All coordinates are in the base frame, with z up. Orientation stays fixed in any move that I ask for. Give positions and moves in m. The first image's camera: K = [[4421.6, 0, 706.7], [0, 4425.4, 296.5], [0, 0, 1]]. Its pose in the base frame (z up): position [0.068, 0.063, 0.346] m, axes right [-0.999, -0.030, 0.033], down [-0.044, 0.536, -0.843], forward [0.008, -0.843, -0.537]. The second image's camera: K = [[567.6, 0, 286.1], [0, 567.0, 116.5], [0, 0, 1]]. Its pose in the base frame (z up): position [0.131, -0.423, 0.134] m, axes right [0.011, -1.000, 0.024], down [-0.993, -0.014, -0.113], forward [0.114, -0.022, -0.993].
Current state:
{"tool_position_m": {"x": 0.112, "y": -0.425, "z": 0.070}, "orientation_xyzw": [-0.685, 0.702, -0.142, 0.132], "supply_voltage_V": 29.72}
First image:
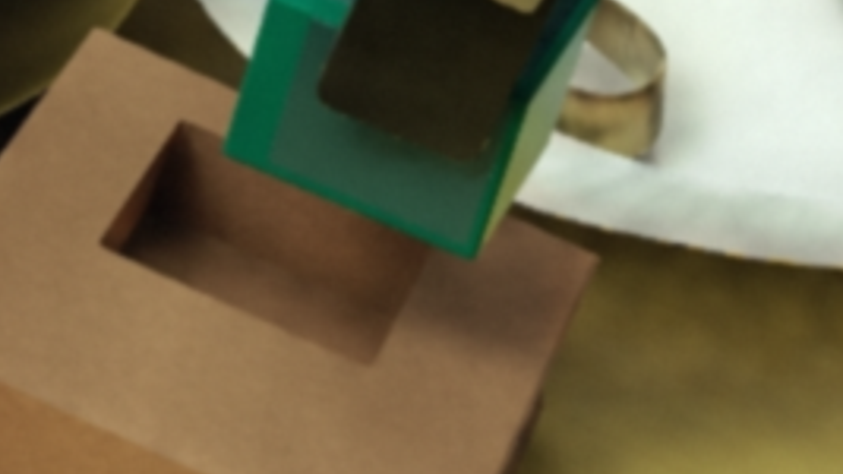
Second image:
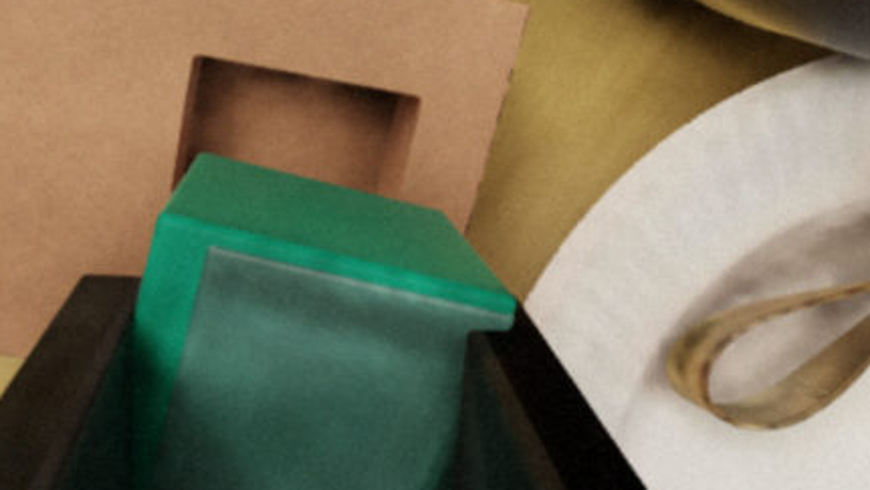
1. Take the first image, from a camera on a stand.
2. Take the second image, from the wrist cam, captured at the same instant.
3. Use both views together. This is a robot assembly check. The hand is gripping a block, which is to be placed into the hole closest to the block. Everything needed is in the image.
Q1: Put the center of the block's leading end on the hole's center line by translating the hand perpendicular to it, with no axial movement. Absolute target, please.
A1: {"x": 0.121, "y": -0.425, "z": 0.073}

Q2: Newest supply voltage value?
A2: 29.72 V
